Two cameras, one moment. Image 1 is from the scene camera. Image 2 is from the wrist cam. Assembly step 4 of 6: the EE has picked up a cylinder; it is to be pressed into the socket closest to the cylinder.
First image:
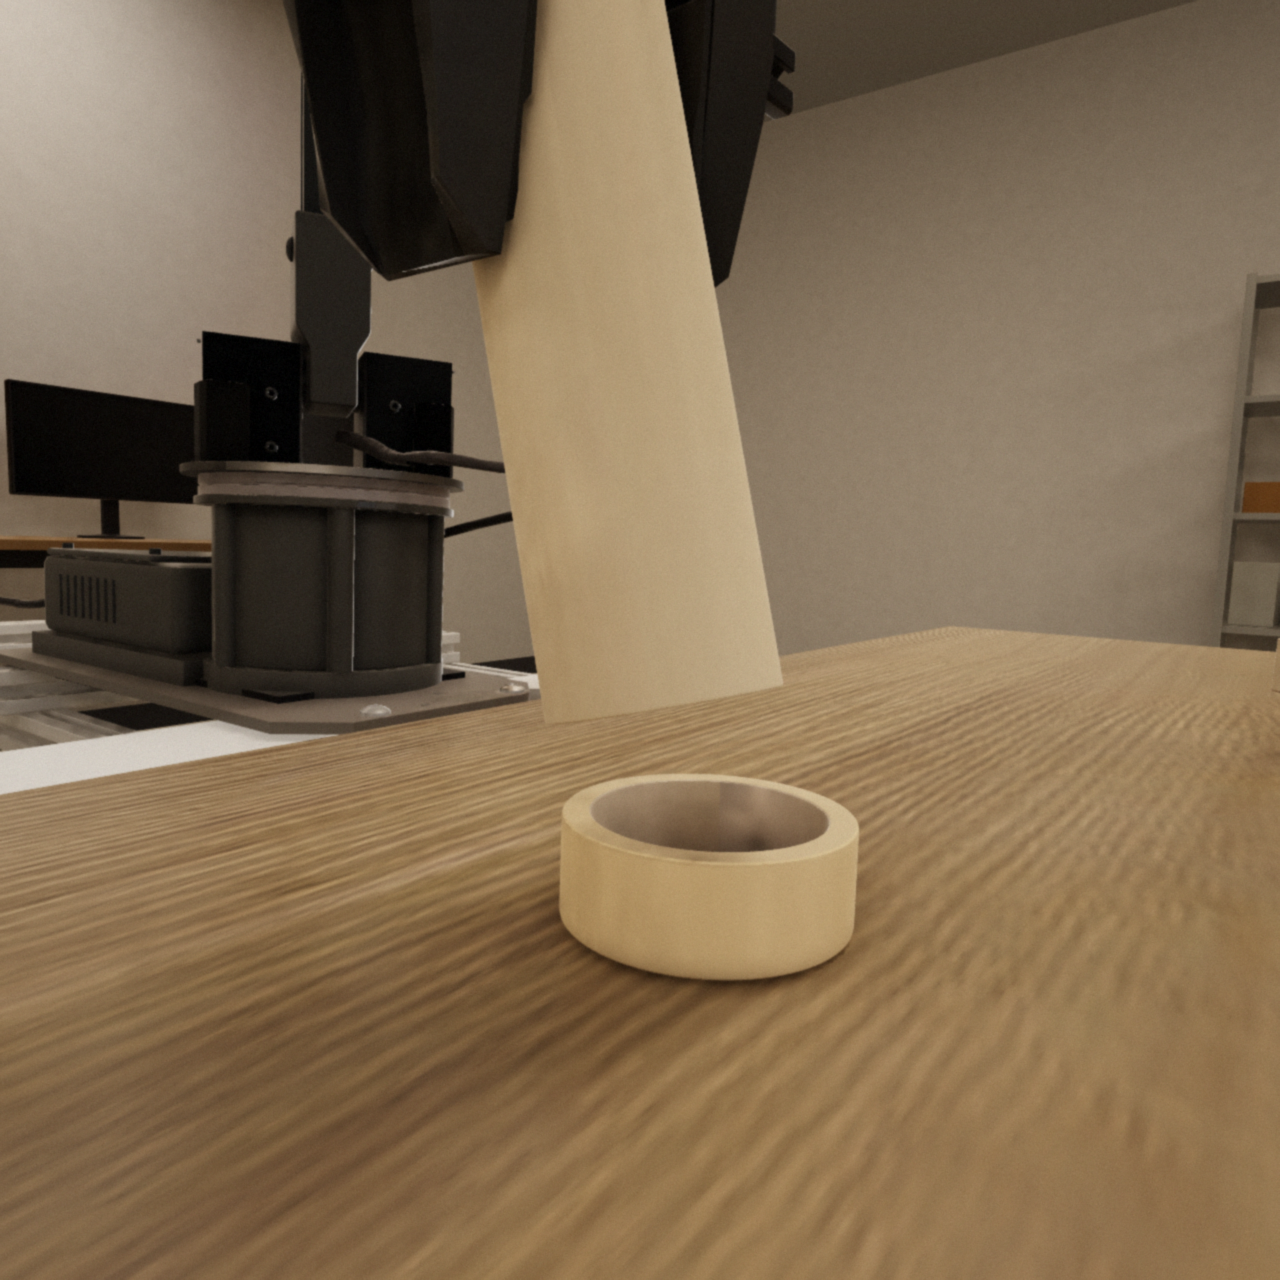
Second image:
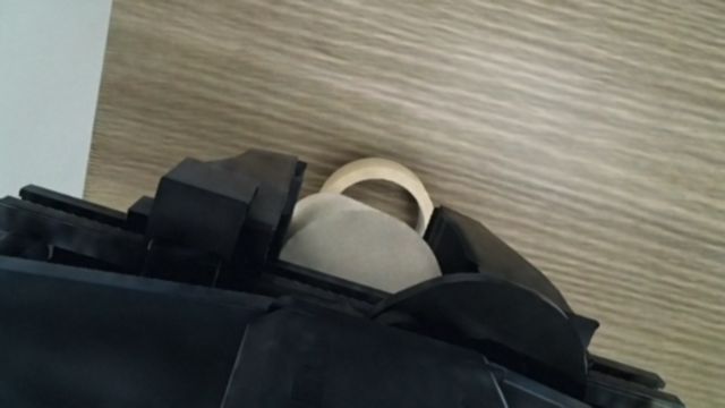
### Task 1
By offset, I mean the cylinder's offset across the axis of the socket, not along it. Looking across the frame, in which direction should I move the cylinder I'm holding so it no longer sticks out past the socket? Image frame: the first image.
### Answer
To the right.
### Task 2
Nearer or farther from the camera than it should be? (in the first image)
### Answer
nearer
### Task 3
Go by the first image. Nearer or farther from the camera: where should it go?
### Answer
farther
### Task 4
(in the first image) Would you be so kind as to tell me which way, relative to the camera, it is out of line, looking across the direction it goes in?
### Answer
Toward the camera
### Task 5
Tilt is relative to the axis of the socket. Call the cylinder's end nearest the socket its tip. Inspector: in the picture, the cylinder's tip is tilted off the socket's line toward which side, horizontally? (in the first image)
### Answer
Right
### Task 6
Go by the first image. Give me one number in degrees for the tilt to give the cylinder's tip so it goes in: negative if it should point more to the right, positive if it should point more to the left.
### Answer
+11.7°
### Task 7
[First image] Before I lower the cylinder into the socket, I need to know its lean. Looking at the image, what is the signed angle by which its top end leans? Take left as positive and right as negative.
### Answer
11.7°
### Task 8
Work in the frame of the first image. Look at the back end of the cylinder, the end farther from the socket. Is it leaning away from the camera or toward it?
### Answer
Away
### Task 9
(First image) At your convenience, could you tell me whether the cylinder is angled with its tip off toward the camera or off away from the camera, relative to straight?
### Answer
Toward
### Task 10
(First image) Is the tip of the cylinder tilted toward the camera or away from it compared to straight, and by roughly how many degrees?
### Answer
Toward the camera, 8.1°
